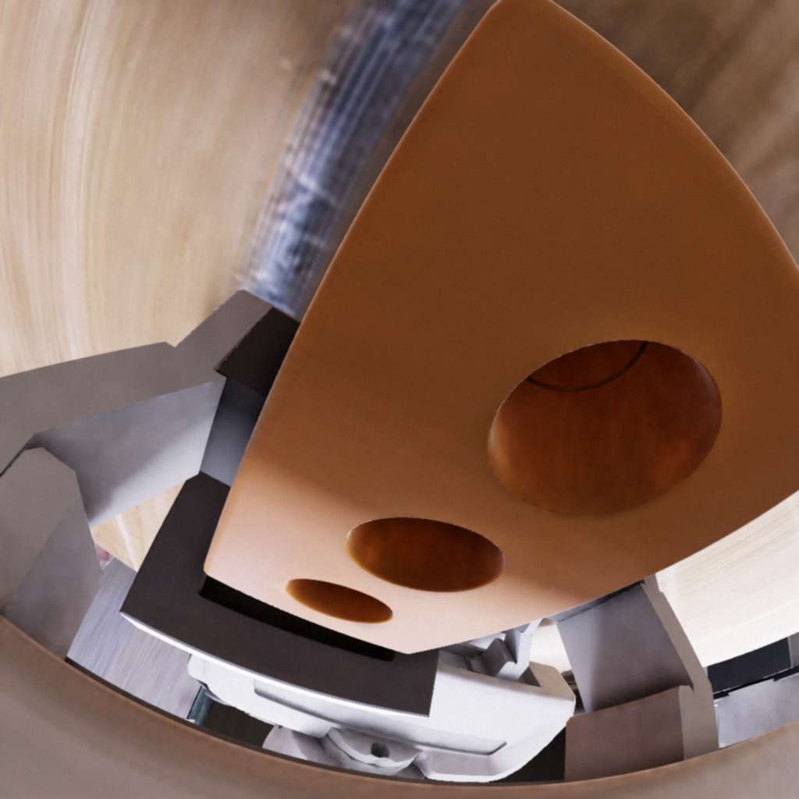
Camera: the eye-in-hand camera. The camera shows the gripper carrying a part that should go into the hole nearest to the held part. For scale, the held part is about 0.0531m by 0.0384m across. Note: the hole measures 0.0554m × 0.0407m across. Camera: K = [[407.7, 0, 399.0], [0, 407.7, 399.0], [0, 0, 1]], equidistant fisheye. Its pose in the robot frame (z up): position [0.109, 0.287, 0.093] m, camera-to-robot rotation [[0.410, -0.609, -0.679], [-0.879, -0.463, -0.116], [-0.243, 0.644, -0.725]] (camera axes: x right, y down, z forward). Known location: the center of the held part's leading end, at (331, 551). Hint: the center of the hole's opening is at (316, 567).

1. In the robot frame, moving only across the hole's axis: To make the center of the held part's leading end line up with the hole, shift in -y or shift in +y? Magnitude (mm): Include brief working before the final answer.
Move right ≈ -0.1 mm, along [0.00, -0.96, -0.27]
Move down in the image ≈ 0.0 mm, along [0.00, -0.27, 0.96]
y: -0.1 × -0.96 + 0.0 × -0.27 = 0.1 mm
Answer: 0.1 mm +y

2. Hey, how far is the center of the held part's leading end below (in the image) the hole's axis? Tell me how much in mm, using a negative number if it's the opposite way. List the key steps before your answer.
Leading end at (331, 551), hole at (316, 567)
Gap along the axis ≈ 14.8 mm
Pushed straight in, it lands at (317, 567)
Its miss has a component of 0.1 px down in the image
Scale that way ≈ 3.34 px/mm
Offset = 0.1 / 3.34 = 0.0 mm
Answer: 0.0

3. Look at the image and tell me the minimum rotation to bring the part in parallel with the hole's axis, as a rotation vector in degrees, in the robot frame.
[0, -2, 5]

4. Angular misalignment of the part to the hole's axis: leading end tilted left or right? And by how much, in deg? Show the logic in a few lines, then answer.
Leading end at (331, 551)
50 mm back along its center line: (449, 451)
If it were straight, that would be at (424, 446)
The difference has a component of 26.3 px right
At about 5.93 px/mm, that's 26.3 / 5.93 = 4.4 mm
Its rear end leans asin(4.4 / 50) = 5° that way, so its leading end points left
Answer: 5° left

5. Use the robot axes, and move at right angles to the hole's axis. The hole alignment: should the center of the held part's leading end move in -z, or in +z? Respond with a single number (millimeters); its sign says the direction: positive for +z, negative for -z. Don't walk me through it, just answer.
0.0

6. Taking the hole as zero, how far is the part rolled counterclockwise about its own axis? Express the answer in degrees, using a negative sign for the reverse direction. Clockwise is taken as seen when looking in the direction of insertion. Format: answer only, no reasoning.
-1

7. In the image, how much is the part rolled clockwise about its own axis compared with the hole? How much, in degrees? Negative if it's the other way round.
+1
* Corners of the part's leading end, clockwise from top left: (264, 446), (431, 528), (408, 655), (201, 573)
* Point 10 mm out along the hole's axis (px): (326, 557)
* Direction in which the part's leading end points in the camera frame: [-0.49, 0.59, 0.64]
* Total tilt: 5°
